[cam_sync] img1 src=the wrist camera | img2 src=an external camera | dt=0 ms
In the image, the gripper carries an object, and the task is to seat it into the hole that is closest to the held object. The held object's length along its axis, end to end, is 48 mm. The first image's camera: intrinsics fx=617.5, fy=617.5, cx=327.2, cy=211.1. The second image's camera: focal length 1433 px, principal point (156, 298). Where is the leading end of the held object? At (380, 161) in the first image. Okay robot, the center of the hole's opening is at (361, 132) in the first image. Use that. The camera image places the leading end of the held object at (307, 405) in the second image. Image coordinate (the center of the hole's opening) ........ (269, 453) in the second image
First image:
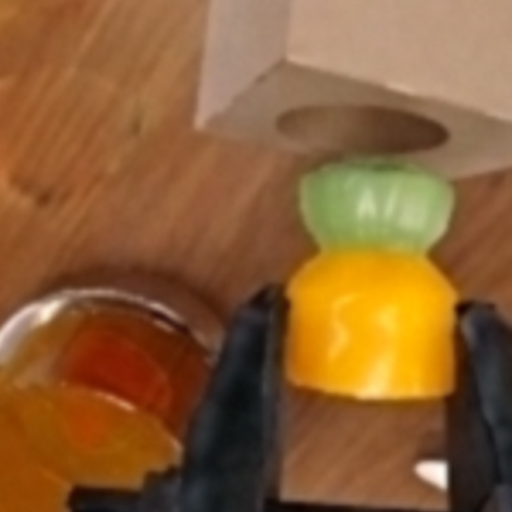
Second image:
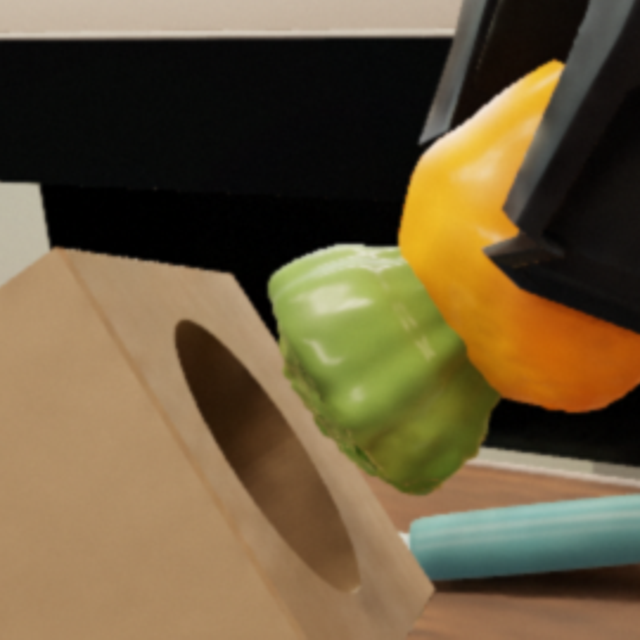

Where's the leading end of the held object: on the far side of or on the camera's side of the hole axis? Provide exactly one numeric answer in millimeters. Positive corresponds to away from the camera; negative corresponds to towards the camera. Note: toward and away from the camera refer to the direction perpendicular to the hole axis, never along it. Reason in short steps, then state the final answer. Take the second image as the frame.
The second image: leading end at (307, 405), hole at (269, 453)
The first image: leading end at (380, 161), hole at (361, 132)
Let g be the gap along the axis, d the offset away from the second image's camera, and s the offset downward in the second image
s ≈ -2.3 mm
In the second image it looks 7.0 mm out along the axis: 0.97 g + 0.23 d = 7.0
In the first image it looks 4.7 mm across the axis (right is positive): 0.9 d - 0.43 s = 4.7
Solving: g = 6.2 mm, d = 4.1 mm
=> +4.1
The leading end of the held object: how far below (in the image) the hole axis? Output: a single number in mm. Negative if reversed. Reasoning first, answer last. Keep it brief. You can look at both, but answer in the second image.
Leading end at (307, 405), hole at (269, 453)
Gap along the axis ≈ 6.2 mm
Pushed straight in, it lands at (265, 433)
Its miss has a component of 19.3 px up in the image
Scale that way ≈ 8.33 px/mm
Offset = 19.3 / 8.33 = 2.3 mm
=> -2.3
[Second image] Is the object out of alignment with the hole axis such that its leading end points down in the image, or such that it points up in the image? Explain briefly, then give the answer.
Leading end at (307, 405)
20 mm back along its center line: (449, 319)
If it were straight, that would be at (446, 315)
The difference has a component of 5.1 px down in the image
At about 8.51 px/mm, that's 5.1 / 8.51 = 0.6 mm
Its rear end leans asin(0.6 / 20) = 2° that way, so its leading end points up in the image
=> up
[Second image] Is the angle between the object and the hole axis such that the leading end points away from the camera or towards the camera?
towards
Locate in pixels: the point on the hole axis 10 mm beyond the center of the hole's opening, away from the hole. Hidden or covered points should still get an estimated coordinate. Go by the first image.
(357, 177)
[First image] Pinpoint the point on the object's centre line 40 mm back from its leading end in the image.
(367, 349)
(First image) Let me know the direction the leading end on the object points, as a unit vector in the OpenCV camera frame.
[0.08, -0.99, 0.11]
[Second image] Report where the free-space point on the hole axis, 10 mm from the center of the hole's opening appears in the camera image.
(339, 408)
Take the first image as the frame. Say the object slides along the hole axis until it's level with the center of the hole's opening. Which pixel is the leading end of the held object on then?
(382, 134)
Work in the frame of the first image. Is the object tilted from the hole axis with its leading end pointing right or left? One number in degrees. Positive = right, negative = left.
-1
